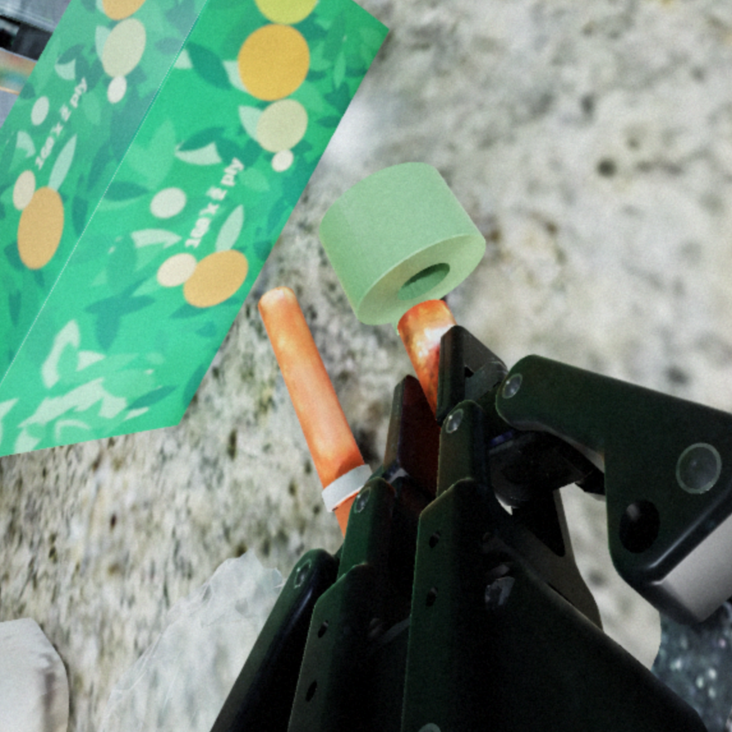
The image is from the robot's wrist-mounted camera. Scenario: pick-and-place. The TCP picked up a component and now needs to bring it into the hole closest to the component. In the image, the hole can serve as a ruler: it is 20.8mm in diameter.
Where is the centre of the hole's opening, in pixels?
[424, 281]

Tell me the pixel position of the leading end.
[423, 318]

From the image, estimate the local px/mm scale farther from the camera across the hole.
1.0

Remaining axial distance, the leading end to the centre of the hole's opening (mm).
9.5 mm

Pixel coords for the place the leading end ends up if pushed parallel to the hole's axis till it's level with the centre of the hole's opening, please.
[409, 294]

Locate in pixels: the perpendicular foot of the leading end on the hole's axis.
[438, 306]

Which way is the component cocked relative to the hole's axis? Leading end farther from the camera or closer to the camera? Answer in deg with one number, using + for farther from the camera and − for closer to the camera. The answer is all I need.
13.8

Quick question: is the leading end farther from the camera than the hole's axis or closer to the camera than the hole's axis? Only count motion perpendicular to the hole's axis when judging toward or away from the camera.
Farther

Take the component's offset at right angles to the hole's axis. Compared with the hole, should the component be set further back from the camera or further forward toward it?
Further forward

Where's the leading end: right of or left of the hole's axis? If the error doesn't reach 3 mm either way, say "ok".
Left

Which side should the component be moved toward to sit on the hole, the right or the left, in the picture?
right
